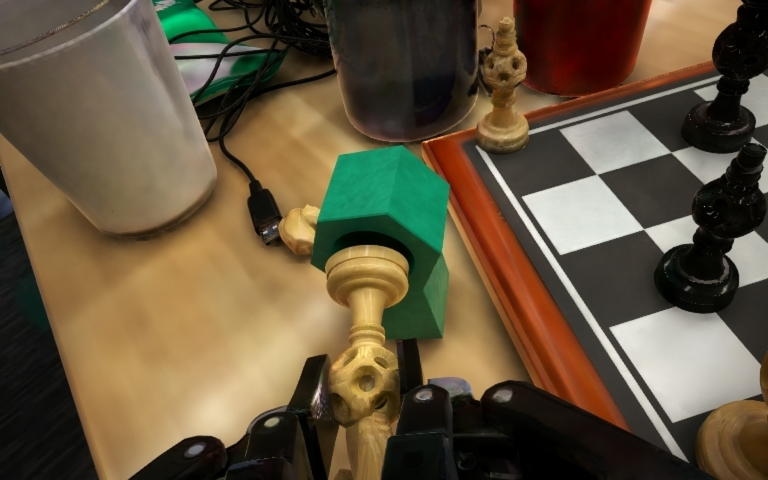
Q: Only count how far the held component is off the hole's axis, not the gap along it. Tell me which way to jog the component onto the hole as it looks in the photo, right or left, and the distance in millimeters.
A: Right, 1.3 millimeters
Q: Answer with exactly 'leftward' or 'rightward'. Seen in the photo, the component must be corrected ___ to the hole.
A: rightward
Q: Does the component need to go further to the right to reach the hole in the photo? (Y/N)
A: Y
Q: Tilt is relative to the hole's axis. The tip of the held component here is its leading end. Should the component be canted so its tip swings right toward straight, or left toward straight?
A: Right
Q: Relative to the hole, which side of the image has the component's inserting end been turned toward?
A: Left
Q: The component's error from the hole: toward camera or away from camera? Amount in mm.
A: Away from camera, 2.2 mm.
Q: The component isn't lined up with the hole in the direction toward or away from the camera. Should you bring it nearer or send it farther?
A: Nearer
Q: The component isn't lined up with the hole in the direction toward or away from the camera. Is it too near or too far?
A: Too far
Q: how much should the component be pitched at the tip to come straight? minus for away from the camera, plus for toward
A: -2.9°
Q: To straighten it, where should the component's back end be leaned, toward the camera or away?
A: It should be leaned toward the camera.
